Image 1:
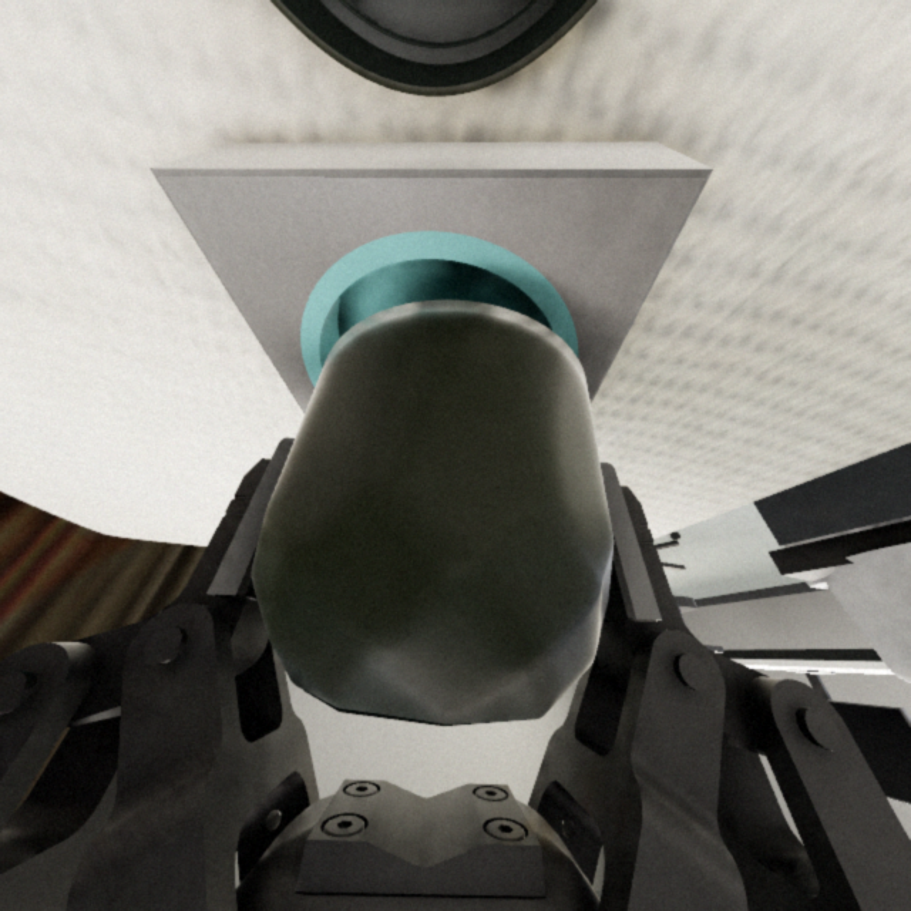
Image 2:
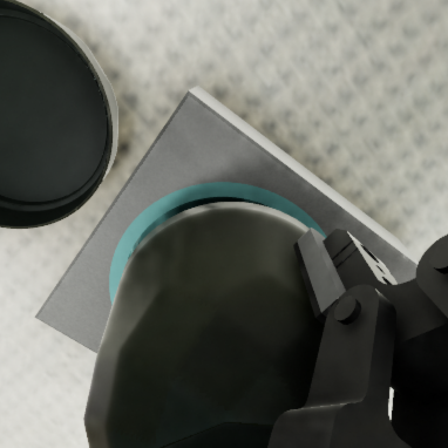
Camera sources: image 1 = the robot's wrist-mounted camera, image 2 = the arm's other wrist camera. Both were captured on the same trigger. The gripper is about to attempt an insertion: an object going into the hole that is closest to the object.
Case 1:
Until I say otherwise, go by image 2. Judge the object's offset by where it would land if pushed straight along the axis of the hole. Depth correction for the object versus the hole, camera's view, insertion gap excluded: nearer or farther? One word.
farther
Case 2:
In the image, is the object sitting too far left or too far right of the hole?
Right
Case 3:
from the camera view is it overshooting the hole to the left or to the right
to the right
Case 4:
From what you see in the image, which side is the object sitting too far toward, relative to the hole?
The right
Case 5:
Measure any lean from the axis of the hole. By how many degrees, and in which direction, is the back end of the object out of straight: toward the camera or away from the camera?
4°, away from the camera
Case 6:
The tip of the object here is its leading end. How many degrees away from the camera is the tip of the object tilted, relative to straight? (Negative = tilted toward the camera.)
-4°
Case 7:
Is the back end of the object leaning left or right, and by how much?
Right, 4°
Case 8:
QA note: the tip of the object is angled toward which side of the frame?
Left
